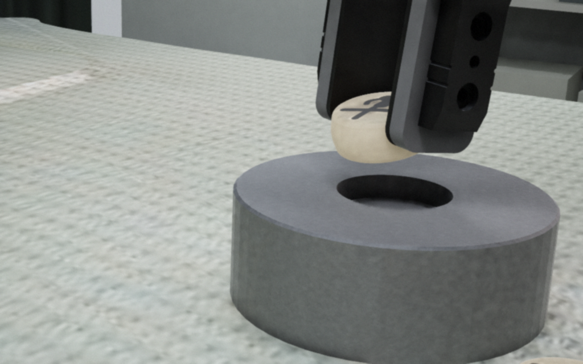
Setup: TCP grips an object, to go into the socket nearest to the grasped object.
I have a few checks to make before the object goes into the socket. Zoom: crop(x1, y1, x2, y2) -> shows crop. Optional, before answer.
crop(270, 50, 520, 300)
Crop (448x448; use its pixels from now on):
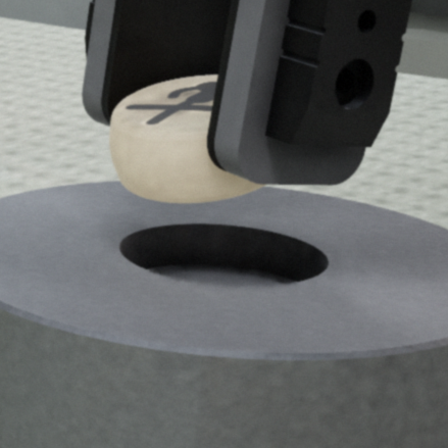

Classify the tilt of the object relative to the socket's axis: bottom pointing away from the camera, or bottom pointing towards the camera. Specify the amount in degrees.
away, 7.9 degrees

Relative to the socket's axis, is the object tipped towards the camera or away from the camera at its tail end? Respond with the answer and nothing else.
towards

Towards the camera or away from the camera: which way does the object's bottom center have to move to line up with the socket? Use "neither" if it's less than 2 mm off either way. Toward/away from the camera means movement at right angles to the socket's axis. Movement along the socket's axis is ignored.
away

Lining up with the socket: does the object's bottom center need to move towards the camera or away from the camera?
away

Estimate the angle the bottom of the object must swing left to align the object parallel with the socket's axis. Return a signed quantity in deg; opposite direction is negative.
+9.7

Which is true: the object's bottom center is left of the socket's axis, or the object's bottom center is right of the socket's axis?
left
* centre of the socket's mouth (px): (223, 253)
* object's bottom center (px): (203, 173)
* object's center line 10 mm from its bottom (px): (196, 106)
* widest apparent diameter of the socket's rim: 209 px
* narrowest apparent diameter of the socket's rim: 60 px
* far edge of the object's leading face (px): (204, 142)
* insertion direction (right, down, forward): [-0.05, 0.96, 0.29]
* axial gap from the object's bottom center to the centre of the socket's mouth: 12 mm
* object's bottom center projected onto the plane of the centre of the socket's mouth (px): (197, 256)
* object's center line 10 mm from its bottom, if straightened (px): (208, 103)
